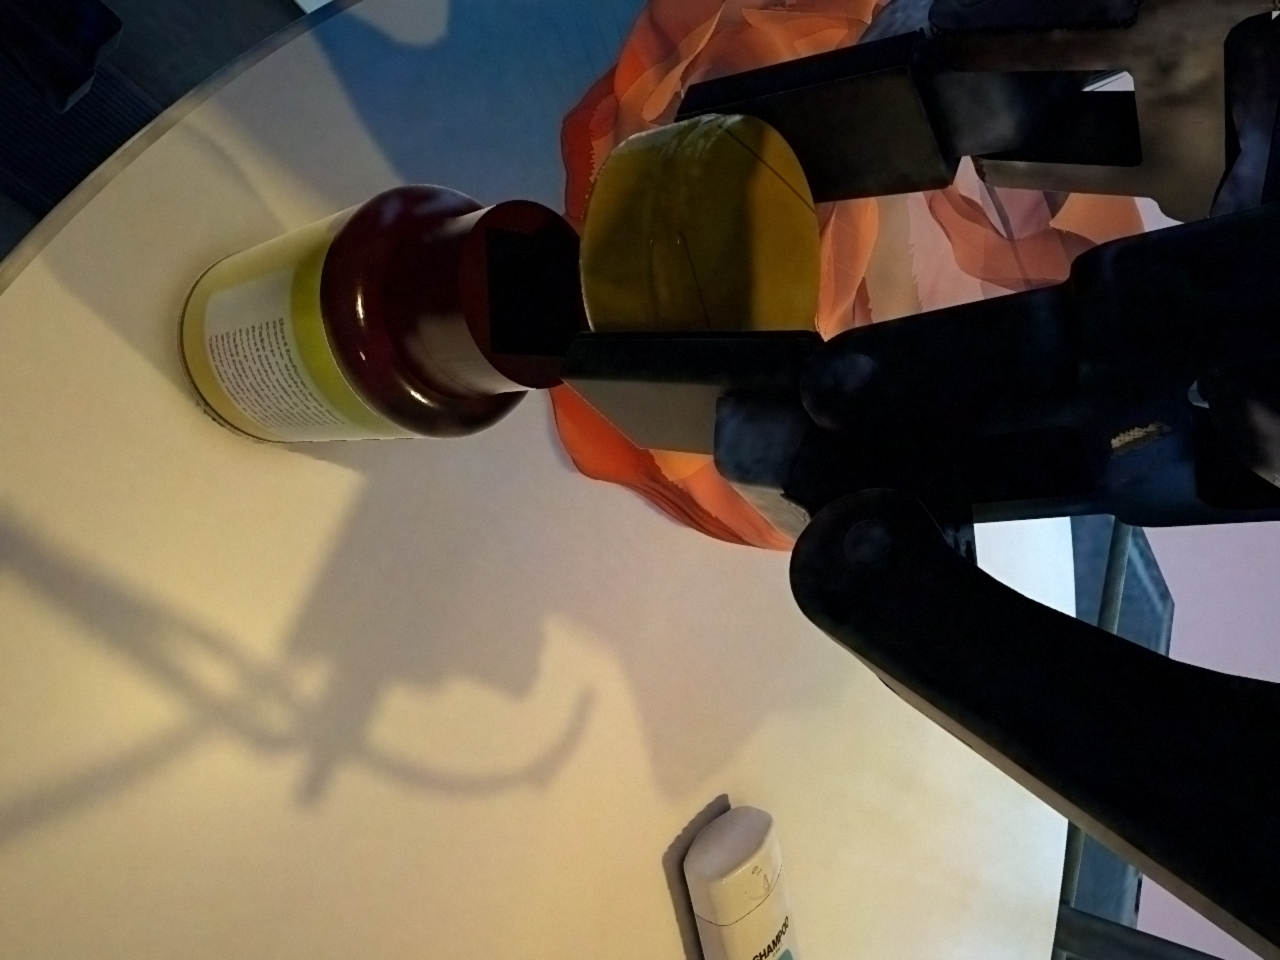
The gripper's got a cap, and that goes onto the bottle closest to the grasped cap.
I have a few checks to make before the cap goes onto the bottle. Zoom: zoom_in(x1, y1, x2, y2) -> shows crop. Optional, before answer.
zoom_in(440, 100, 950, 610)
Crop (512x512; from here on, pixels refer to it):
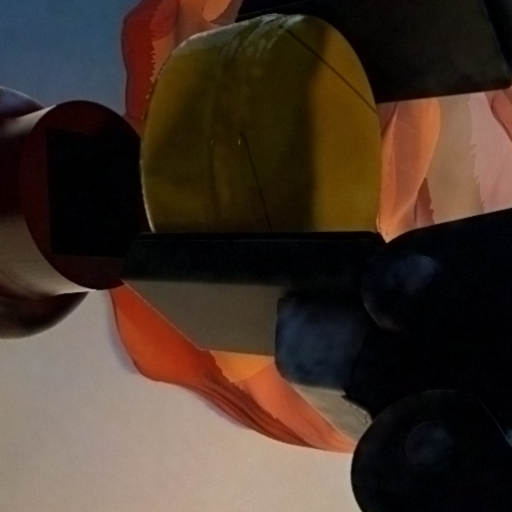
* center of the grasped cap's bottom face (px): x=229, y=171
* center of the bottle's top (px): x=96, y=196
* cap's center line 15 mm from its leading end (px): x=314, y=165
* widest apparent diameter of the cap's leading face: 273 px
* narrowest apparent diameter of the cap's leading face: 159 px
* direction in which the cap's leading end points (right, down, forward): [-0.78, -0.10, 0.62]
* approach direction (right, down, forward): [-0.74, -0.02, 0.67]
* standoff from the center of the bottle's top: 30.1 mm
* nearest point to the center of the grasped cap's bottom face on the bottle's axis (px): x=227, y=170
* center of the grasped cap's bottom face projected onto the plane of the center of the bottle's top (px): x=99, y=197
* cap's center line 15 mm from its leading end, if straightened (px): x=311, y=155

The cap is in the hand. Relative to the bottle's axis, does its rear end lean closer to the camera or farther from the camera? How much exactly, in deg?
farther, 2°

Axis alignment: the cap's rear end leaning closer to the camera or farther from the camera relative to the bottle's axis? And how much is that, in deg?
farther, 2°

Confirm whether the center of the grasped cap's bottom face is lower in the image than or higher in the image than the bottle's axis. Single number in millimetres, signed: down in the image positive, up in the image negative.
0.2

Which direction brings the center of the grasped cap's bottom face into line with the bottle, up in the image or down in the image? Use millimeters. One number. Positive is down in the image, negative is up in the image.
-0.2
